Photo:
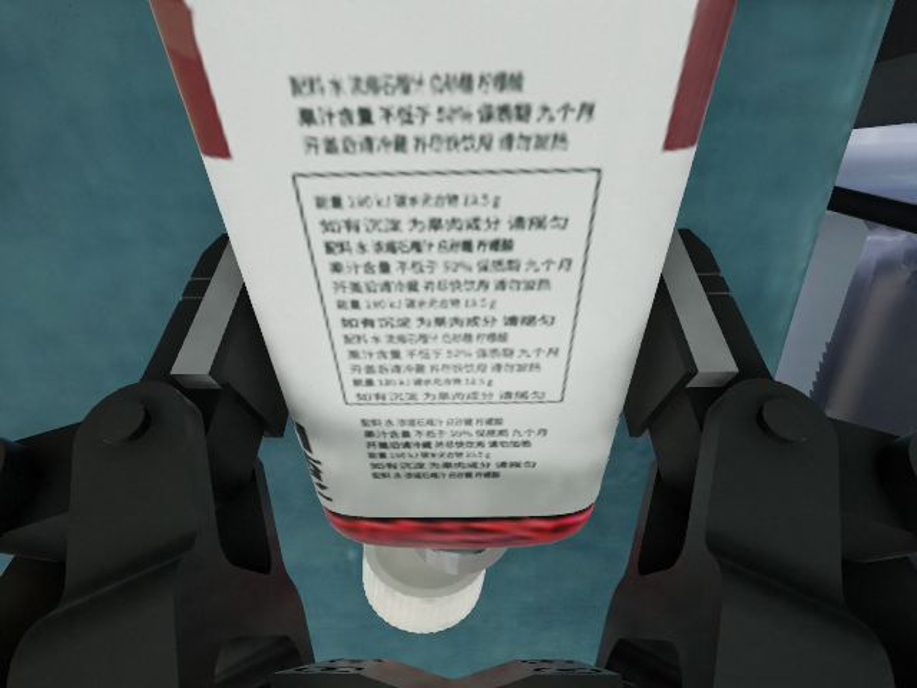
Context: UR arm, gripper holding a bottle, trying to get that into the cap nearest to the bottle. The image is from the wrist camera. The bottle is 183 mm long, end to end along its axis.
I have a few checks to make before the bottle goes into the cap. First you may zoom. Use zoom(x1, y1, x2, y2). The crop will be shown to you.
zoom(240, 178, 750, 688)
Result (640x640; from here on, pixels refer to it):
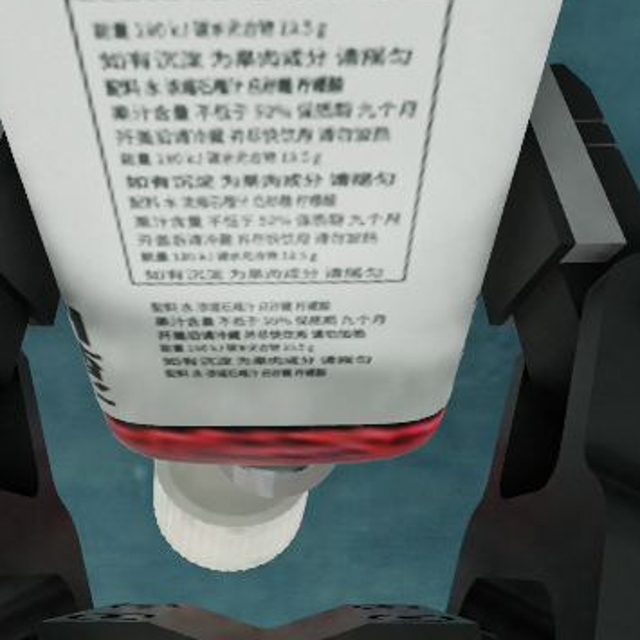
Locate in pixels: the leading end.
(276, 431)
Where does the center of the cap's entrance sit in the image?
(234, 455)
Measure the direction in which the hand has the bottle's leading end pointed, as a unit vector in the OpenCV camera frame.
[0.02, 0.82, 0.57]
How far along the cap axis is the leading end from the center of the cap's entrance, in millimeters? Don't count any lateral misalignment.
9 mm
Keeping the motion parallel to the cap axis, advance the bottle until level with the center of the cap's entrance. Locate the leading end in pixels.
(272, 458)
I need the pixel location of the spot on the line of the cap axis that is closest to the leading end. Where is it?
(238, 427)
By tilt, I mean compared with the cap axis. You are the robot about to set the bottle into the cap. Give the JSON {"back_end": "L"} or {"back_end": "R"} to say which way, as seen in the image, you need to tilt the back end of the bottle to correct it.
{"back_end": "R"}
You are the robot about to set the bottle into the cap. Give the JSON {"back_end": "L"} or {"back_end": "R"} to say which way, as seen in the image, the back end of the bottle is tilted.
{"back_end": "L"}
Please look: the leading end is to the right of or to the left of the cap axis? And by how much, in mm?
10 mm right
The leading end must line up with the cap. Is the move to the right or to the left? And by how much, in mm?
10 mm left
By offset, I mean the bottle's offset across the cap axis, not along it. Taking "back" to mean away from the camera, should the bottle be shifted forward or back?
forward
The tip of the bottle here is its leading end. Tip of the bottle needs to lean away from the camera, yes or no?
No
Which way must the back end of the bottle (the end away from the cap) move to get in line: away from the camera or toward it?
Away from the camera
